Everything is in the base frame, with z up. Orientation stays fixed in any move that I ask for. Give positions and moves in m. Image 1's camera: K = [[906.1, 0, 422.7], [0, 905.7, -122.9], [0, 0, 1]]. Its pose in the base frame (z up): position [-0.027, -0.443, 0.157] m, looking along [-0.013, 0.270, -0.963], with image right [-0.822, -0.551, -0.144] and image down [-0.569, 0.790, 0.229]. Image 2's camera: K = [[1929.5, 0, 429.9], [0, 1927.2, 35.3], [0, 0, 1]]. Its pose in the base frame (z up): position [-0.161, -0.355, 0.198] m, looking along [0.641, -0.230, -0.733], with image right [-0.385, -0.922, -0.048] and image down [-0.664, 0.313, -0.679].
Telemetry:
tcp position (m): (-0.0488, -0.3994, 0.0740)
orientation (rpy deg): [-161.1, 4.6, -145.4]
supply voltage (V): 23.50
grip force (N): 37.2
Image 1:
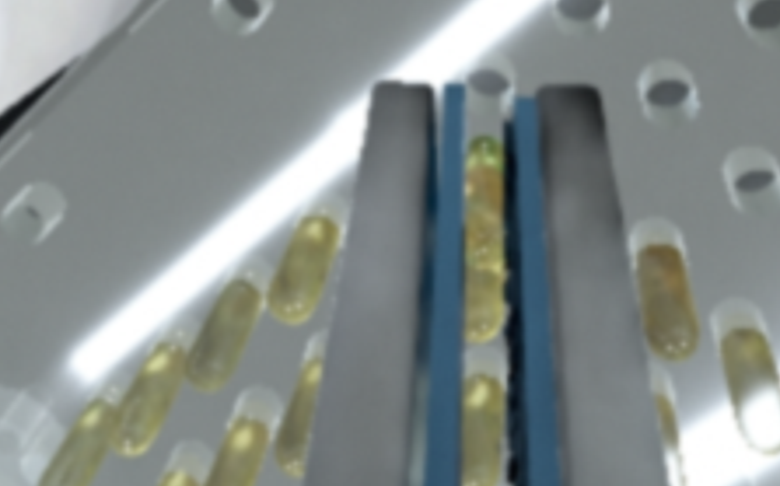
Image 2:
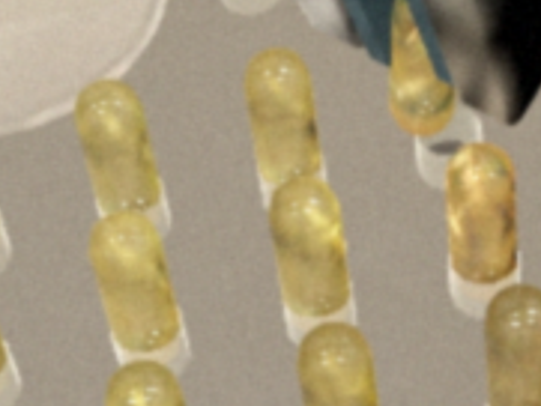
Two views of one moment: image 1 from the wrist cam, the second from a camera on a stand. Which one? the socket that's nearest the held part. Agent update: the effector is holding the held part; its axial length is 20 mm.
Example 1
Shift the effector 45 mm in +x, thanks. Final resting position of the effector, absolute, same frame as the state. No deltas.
(-0.0038, -0.3994, 0.0740)
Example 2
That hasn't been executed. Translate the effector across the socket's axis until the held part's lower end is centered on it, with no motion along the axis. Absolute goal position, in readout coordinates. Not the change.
(-0.0462, -0.4028, 0.0740)
